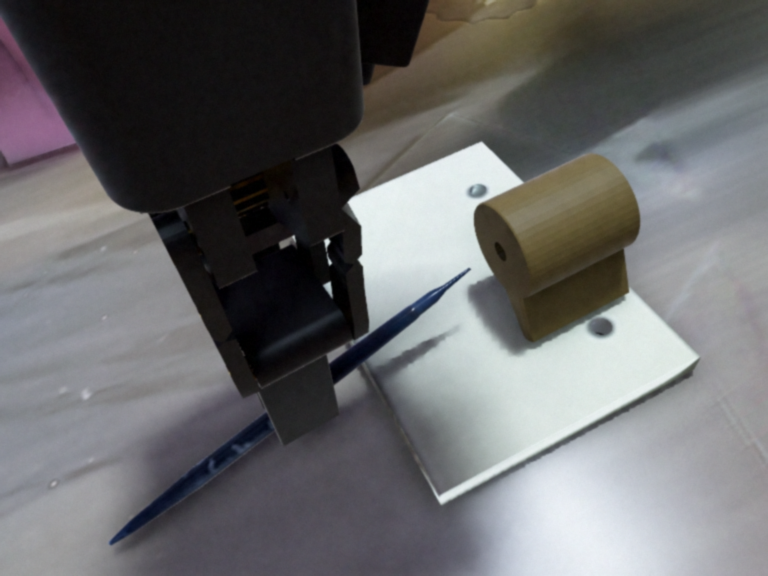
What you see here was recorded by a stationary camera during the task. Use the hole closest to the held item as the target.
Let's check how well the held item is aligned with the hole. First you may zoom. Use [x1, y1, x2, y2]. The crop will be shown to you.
[400, 190, 550, 340]
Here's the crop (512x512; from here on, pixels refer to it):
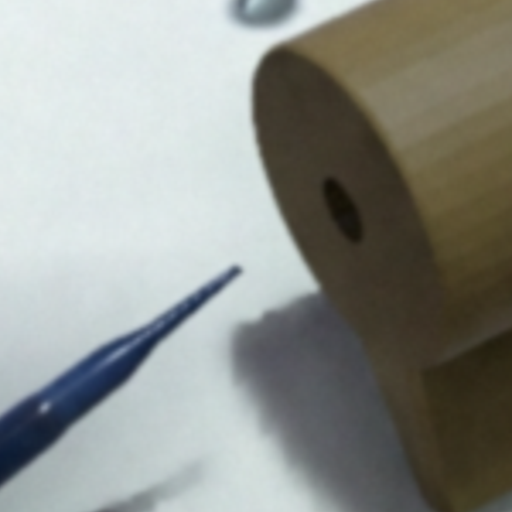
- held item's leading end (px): (239, 268)
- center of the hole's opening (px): (342, 210)
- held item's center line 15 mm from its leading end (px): (129, 352)
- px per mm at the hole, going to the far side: 3.4
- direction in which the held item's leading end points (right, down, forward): [0.79, -0.61, 0.05]
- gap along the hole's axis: 11 mm
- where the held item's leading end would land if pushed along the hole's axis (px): (325, 226)

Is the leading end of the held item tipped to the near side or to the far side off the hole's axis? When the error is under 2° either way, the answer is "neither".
near side

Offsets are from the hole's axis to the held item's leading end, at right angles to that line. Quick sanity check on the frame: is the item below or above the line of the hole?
Below

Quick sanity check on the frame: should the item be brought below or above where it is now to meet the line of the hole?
Above

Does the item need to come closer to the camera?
Yes.

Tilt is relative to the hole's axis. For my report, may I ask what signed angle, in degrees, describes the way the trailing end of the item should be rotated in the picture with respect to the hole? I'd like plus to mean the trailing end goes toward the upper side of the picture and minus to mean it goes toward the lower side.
+11°
